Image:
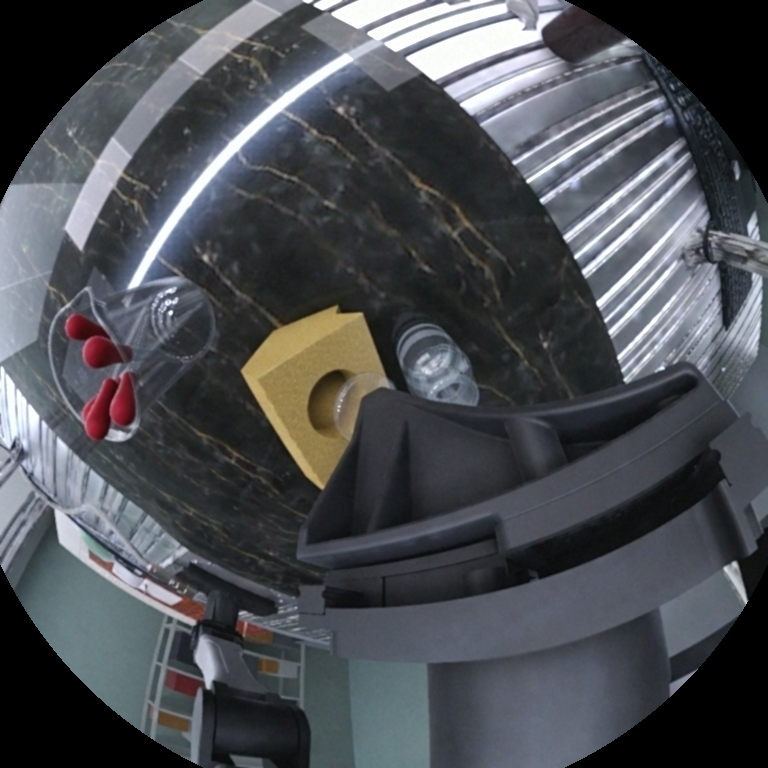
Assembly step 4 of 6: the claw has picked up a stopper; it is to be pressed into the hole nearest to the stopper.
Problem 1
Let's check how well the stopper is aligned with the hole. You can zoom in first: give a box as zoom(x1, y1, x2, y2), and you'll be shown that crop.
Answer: zoom(240, 350, 400, 510)
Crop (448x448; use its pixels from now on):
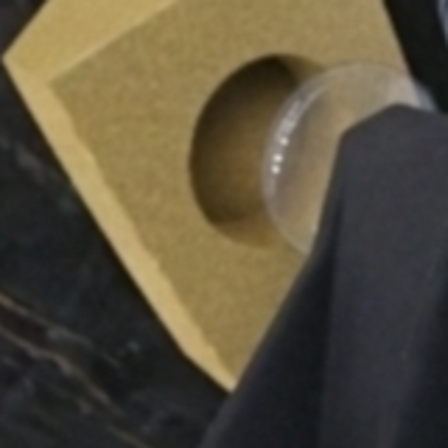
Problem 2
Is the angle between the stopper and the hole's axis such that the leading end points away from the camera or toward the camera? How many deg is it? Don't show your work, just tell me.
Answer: 6° away
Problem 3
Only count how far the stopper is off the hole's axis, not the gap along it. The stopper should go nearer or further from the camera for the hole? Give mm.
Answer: Nearer, 1.8 mm.
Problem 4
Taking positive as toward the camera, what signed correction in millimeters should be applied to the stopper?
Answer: +1.8 mm
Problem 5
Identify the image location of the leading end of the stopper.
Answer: [349, 163]
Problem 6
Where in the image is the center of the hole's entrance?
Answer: [277, 152]
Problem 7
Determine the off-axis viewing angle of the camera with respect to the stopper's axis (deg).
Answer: 35
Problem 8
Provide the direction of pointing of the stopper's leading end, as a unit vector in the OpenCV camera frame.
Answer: [-0.59, -0.11, 0.80]
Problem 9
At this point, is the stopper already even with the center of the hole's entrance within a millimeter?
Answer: No
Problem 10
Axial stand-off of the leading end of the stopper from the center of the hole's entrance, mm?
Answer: 19.9 mm
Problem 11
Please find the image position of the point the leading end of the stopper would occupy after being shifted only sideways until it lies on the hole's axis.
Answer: [337, 175]
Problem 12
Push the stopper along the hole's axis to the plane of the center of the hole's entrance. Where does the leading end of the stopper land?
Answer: [289, 141]
